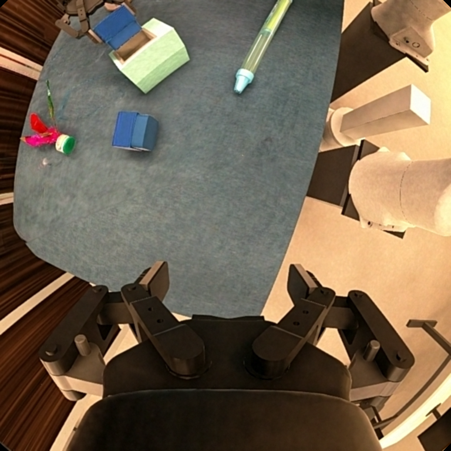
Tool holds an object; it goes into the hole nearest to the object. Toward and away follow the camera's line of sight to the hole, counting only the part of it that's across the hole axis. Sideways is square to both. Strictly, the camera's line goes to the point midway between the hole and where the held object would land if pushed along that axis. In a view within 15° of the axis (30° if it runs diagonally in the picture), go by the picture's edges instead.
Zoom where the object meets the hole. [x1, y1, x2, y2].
[80, 0, 180, 100]
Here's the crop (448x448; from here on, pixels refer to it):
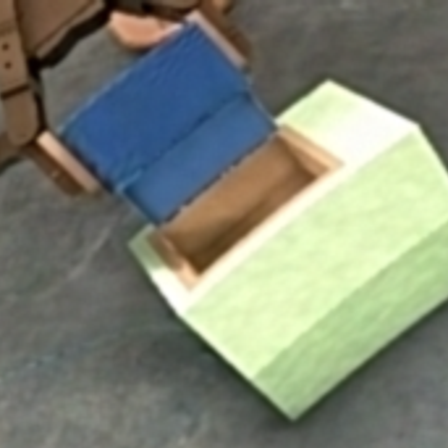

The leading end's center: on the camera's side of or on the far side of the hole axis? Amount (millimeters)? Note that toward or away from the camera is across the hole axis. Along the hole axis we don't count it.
Unclear from this view: somewhere between 0 mm and 12 mm to the far side. I'd look again from closer, or from another side.

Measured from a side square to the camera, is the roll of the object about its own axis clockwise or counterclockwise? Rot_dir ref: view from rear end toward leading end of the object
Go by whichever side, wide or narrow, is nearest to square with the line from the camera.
Counterclockwise

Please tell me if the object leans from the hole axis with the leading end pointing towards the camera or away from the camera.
Towards

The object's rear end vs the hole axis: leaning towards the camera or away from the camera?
Away

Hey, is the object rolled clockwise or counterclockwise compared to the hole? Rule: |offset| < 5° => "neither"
neither

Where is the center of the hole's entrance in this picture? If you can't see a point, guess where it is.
(237, 200)

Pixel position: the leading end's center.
(214, 177)

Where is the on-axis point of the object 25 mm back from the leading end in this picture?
(176, 137)

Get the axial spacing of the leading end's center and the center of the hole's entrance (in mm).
15

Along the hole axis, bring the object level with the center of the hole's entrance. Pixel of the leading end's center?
(234, 199)
